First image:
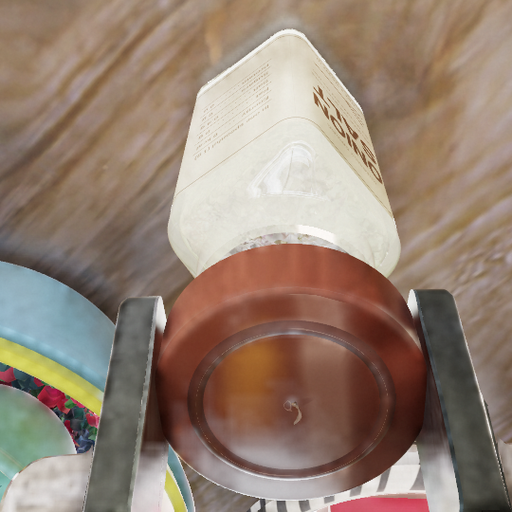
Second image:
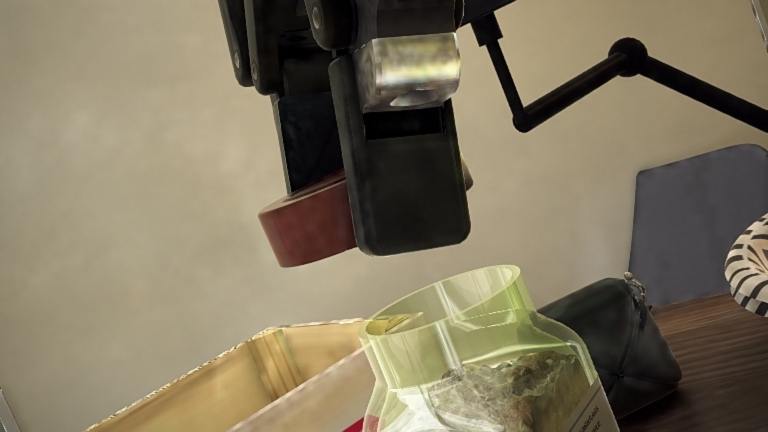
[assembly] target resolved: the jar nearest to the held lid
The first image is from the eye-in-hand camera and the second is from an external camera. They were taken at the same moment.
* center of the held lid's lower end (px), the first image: (289, 351)
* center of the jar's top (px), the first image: (286, 303)
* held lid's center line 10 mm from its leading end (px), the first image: (290, 393)
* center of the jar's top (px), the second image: (437, 300)
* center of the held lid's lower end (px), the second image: (376, 223)
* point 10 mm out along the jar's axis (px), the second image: (421, 259)
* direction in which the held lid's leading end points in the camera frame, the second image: [0.39, 0.91, 0.12]
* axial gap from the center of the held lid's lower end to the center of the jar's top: 21.2 mm
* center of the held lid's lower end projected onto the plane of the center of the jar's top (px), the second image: (413, 312)
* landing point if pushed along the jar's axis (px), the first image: (286, 278)
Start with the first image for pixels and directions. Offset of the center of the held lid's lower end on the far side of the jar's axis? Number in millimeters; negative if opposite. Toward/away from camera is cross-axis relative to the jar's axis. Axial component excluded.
-6.3
